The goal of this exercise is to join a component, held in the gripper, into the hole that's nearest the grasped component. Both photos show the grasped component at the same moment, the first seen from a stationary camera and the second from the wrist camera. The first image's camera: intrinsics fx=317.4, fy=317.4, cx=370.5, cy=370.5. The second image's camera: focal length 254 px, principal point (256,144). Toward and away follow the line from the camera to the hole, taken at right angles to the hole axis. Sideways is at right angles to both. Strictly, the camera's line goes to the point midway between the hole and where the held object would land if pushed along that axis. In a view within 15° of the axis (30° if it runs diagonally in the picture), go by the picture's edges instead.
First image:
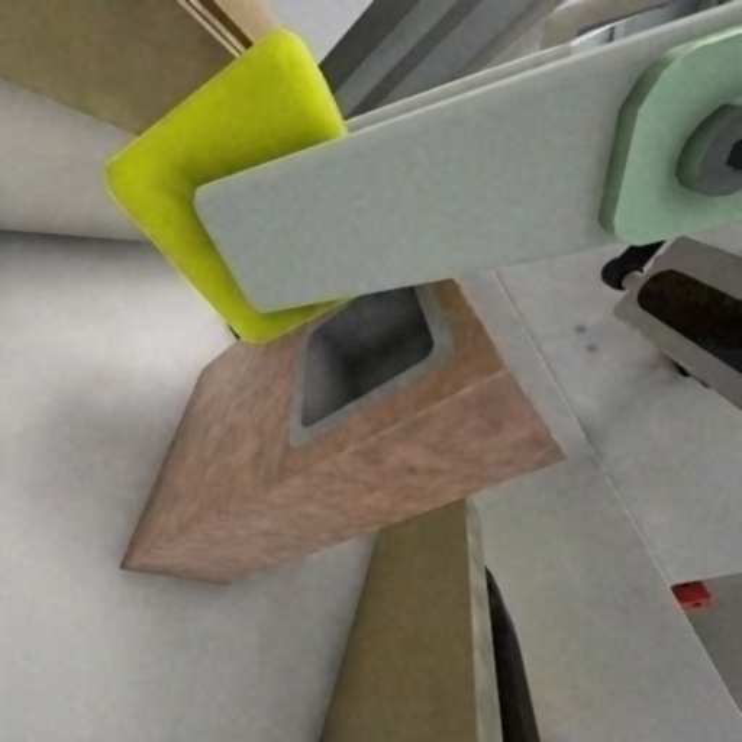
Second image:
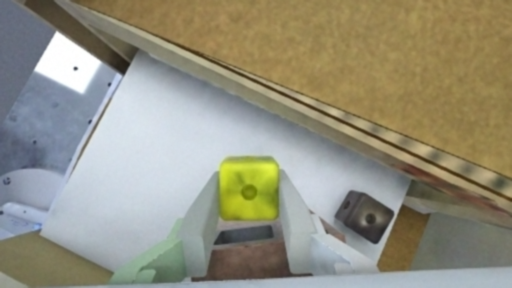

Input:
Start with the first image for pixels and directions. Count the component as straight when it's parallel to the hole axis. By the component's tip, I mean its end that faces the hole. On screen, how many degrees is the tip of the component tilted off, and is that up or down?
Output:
13°, down

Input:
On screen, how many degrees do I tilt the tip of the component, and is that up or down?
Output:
13°, up

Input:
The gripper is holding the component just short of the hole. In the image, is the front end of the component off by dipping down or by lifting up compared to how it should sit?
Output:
down

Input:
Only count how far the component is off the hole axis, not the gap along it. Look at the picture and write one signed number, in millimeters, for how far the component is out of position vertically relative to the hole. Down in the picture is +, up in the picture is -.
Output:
-5.5 mm
